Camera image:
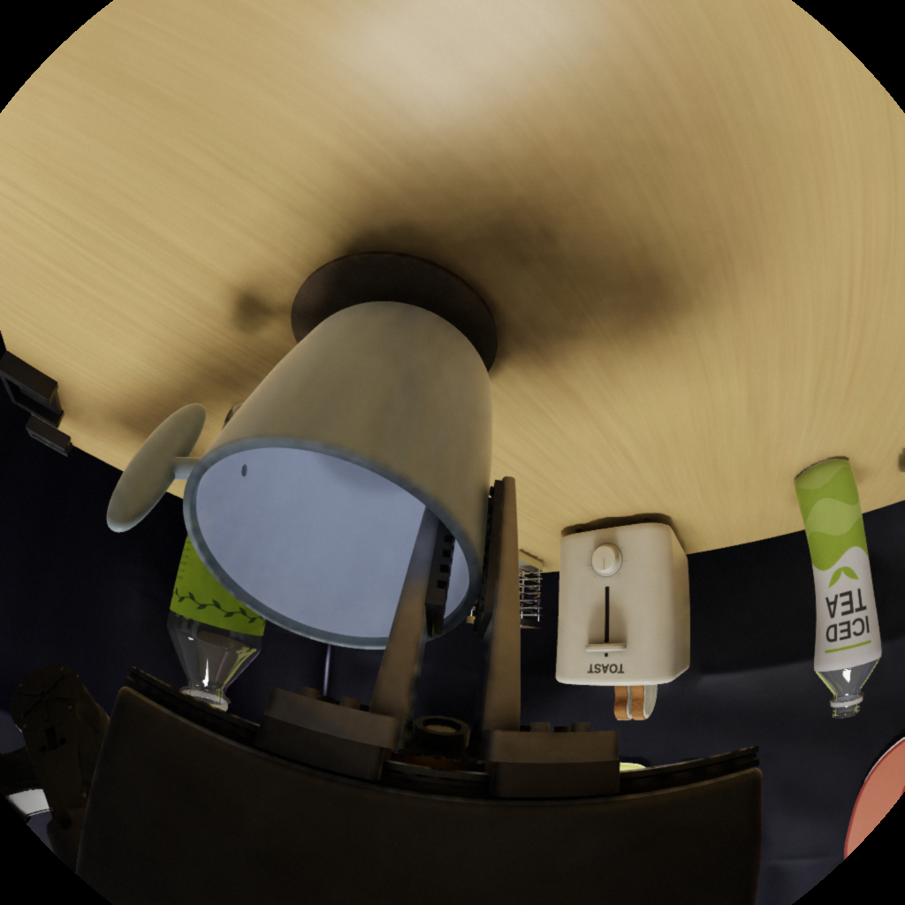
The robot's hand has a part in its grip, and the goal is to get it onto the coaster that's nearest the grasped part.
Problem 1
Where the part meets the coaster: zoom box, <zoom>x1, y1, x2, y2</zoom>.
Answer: <zoom>170, 100, 690, 620</zoom>
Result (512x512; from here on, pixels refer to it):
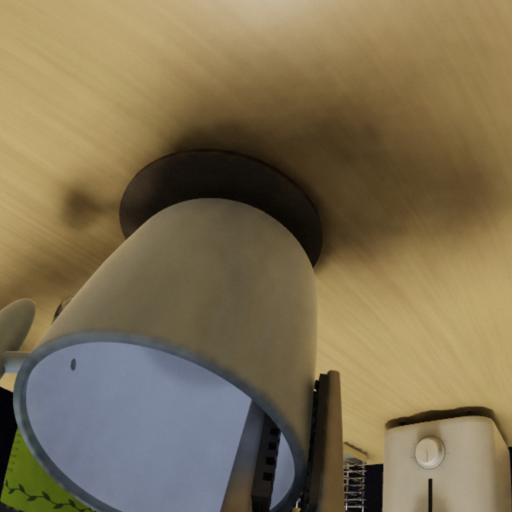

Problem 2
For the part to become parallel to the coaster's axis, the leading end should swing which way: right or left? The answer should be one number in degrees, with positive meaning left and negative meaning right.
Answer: 5.7

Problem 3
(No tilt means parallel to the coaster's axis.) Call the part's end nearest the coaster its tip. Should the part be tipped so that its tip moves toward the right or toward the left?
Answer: Its tip should move toward the left.
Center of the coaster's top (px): [217, 239]
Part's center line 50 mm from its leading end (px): [186, 365]
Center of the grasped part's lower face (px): [214, 298]
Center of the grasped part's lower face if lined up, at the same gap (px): [202, 294]

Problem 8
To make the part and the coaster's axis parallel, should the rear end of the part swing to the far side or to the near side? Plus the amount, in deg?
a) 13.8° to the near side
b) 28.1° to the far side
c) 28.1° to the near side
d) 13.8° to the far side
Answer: b

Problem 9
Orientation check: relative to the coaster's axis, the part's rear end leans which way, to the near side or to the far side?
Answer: Near side
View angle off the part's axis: 29.1°
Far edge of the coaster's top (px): [204, 294]
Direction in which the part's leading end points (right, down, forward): [0.05, -0.55, 0.83]
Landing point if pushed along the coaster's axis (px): [228, 242]
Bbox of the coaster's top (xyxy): [118, 153, 322, 298]

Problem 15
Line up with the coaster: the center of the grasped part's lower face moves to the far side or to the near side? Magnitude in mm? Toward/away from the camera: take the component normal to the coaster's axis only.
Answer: Near side, 0.6 mm
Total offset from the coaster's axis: 5.6 mm
